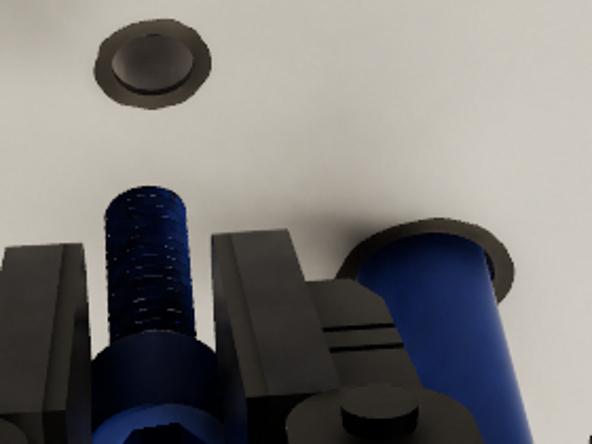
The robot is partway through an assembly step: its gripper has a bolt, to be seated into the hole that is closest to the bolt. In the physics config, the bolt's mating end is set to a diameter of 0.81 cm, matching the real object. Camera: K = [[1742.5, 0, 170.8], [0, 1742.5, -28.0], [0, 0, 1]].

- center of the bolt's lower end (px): [145, 211]
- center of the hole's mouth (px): [153, 65]
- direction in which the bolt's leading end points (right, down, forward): [-0.06, -0.62, 0.78]
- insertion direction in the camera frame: [-0.06, -0.62, 0.78]
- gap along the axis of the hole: 19.9 mm
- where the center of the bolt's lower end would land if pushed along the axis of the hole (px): [136, 77]
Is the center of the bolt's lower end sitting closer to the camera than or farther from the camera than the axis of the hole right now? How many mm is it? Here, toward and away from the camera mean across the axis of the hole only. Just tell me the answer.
farther, 1.6 mm
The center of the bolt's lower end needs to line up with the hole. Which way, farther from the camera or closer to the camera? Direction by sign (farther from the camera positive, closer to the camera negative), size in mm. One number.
-1.6
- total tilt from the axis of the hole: 0 degrees
